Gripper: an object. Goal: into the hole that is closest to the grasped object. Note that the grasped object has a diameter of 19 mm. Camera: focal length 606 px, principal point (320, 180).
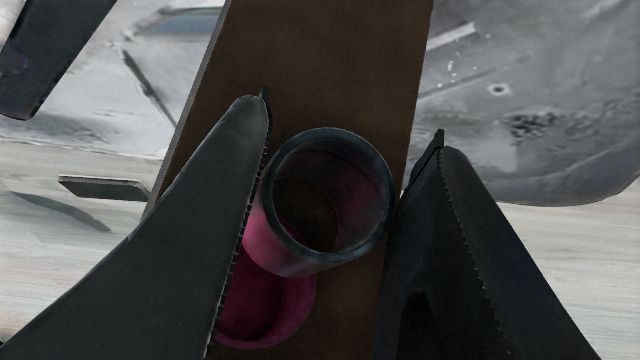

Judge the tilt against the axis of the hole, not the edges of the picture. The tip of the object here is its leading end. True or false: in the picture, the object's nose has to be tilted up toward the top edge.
False
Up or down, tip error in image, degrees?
Up 8°
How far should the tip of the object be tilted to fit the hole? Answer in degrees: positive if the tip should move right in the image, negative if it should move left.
-8°
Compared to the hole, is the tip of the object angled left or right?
Right.
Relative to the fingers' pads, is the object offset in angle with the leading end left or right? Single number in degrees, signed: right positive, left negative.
-4
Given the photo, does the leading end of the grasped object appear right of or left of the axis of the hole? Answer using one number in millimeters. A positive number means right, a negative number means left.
5.8
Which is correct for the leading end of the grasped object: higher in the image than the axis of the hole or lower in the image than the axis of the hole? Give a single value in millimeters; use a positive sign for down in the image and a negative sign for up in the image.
-8.7
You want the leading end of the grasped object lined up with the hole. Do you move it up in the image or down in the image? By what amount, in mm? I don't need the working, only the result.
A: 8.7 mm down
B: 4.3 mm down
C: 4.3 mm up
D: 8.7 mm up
A
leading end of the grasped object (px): (292, 223)
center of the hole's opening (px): (250, 274)
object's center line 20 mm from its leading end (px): (323, 199)
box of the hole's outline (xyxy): [185, 212, 309, 341]
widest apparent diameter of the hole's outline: 130 px
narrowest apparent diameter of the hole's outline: 122 px
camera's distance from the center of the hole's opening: 10.7 cm
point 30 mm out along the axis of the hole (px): (319, 225)
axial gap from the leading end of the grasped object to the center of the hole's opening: 4.7 mm
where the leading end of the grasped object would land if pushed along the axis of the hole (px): (283, 230)
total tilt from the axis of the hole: 11°
